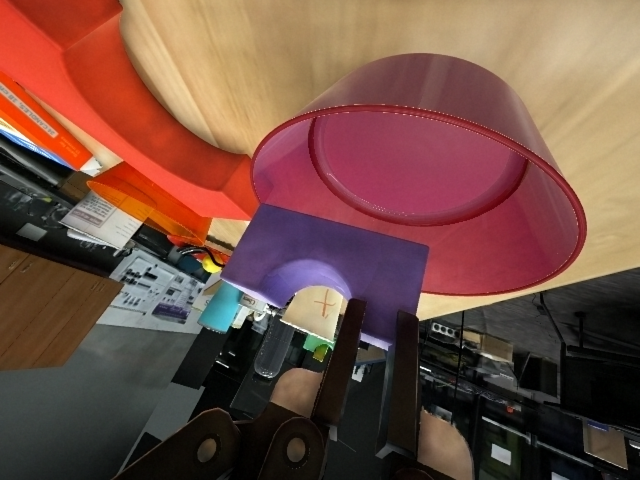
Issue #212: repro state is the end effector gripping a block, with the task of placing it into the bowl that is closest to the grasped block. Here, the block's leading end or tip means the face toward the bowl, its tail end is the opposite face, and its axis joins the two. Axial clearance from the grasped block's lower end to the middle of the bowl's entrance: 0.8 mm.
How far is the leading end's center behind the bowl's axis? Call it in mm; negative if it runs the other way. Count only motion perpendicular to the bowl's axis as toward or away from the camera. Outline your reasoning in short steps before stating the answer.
Leading end at (339, 240), bowl at (377, 239)
Gap along the axis ≈ 0.8 mm
Pushed straight in, it lands at (340, 238)
Its miss has a component of 12.1 px away from the viewer
Scale that way ≈ 0.94 px/mm
Offset = 12.1 / 0.94 = 12.9 mm
So: +12.9
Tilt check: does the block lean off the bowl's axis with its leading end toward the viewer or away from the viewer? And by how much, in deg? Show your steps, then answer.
If it were straight, the block would be seen about 66° from end-on
It's seen about 66° from end-on
Its tail end leans 66 - 66 = 0°
So: 0 degrees
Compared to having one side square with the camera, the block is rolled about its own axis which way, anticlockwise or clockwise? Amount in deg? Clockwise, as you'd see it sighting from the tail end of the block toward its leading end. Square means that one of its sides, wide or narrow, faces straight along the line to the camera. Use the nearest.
Anticlockwise, 12 degrees
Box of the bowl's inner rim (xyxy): [252, 111, 577, 295]
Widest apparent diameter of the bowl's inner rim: 330 px
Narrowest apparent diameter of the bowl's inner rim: 172 px
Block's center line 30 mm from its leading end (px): (317, 298)
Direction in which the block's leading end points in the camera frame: [0.35, -0.85, 0.38]
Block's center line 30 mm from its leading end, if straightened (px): (316, 297)
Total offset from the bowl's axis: 20.5 mm
